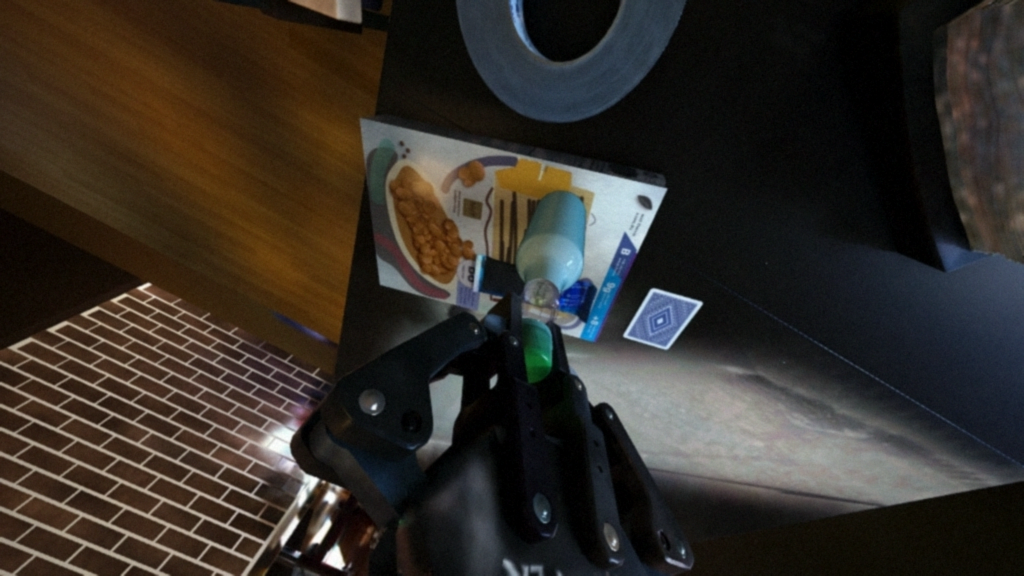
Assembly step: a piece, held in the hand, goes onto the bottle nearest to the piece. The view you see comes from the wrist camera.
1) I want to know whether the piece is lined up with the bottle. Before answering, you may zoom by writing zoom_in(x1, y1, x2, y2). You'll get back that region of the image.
zoom_in(470, 280, 570, 380)
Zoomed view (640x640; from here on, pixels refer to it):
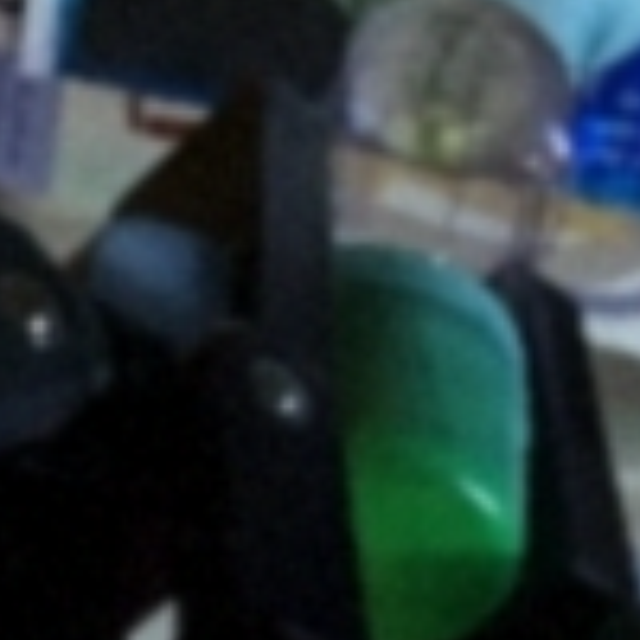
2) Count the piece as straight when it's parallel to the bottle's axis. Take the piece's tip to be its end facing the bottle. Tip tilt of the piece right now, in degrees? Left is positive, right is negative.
+9°
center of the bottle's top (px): [402, 312]
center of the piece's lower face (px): [362, 358]
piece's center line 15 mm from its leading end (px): [354, 504]
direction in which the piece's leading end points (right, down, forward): [0.08, -0.59, 0.80]
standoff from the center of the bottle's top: 6.2 mm
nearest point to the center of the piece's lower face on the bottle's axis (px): [389, 365]
